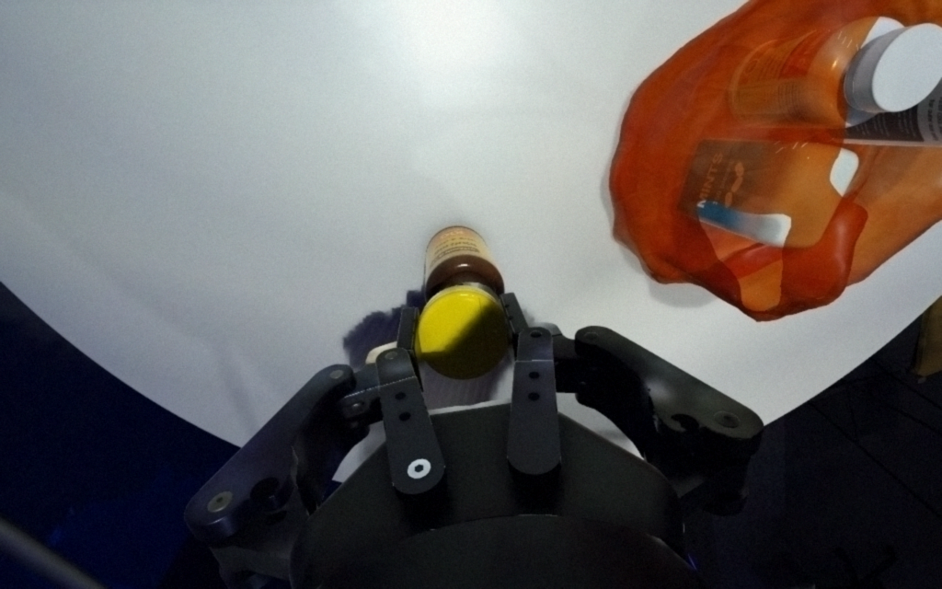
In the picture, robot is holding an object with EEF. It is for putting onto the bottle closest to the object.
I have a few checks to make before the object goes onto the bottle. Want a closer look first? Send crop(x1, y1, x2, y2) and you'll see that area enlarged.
crop(340, 240, 540, 440)
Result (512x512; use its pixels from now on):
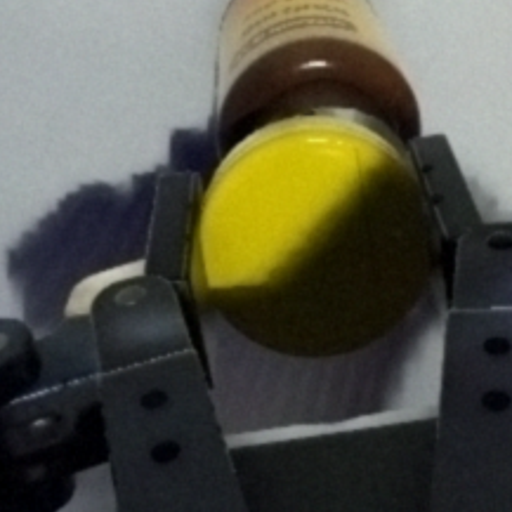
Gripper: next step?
Swing the object's tail end 12° away from the viewer, pivoting on its leading end. Shift the object 4.6 mm to the right and 11.6 mm away from the viewer. Then push it straight on.
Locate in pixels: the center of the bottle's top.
(330, 186)
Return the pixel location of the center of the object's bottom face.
(313, 223)
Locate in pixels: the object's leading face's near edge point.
(293, 117)
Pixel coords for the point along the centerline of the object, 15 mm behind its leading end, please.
(316, 250)
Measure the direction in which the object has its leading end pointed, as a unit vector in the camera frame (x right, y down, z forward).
[-0.05, -0.21, 0.98]
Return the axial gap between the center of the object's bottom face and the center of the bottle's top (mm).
36.5 mm
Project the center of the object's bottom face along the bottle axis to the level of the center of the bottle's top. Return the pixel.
(300, 142)
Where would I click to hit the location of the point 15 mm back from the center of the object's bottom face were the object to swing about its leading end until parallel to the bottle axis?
(320, 266)
